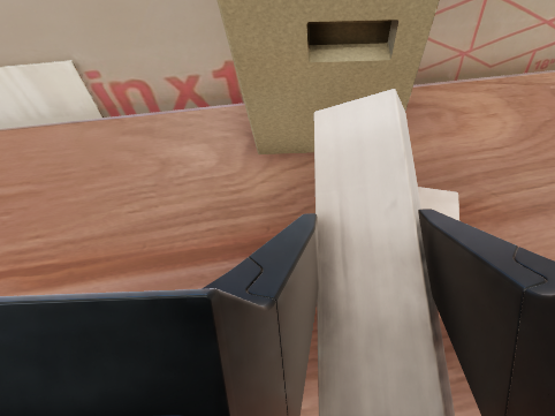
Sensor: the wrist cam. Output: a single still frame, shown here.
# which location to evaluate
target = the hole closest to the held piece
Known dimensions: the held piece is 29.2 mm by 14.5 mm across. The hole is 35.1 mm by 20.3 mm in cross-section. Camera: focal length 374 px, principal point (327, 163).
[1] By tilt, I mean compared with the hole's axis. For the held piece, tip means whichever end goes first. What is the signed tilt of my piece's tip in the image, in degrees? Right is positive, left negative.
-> 2°
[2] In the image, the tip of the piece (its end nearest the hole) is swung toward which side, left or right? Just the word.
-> right
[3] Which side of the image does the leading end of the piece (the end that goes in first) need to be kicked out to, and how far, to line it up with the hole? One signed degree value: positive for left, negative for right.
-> 2°
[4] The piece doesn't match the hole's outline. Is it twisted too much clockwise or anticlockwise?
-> anticlockwise
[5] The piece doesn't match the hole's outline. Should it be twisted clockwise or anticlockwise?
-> clockwise
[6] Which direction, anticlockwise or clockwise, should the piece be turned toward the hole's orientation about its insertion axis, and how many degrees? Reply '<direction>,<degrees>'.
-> clockwise,24
